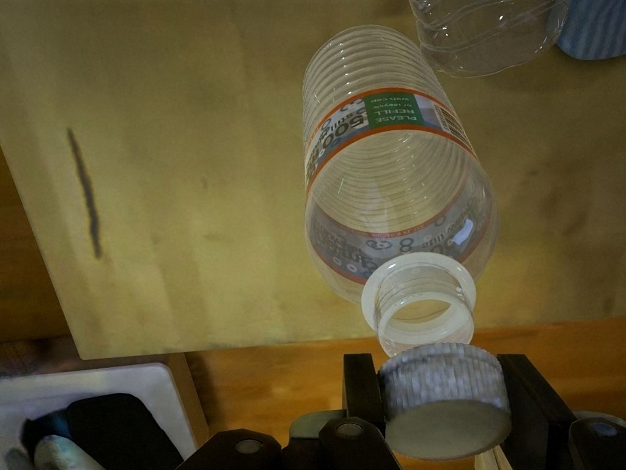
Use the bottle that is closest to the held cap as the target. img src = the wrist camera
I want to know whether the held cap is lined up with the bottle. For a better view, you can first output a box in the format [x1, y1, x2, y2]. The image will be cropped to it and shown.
[340, 220, 590, 470]
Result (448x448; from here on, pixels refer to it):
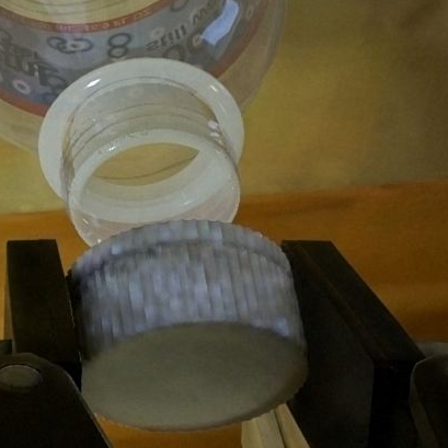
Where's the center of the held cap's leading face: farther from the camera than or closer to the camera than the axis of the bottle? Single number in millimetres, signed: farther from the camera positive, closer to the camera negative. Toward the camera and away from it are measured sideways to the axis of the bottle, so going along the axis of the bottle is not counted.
-0.3
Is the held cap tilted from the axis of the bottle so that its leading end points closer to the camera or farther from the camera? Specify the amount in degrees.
closer, 13 degrees
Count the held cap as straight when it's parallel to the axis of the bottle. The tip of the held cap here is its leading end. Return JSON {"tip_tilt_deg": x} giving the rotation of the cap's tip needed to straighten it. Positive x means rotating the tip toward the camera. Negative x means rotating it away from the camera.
{"tip_tilt_deg": -13}
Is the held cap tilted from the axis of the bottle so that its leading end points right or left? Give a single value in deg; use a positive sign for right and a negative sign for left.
3
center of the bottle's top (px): x=154, y=203
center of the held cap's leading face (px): x=174, y=282
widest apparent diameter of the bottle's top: 172 px
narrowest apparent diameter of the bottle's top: 128 px
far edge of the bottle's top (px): x=169, y=264
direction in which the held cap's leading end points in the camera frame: [-0.01, -0.72, 0.70]
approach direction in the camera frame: [-0.01, -0.53, 0.85]
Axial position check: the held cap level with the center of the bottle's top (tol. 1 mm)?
no
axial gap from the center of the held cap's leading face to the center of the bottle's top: 16.7 mm
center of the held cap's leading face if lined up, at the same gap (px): x=173, y=284
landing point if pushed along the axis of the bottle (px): x=155, y=201
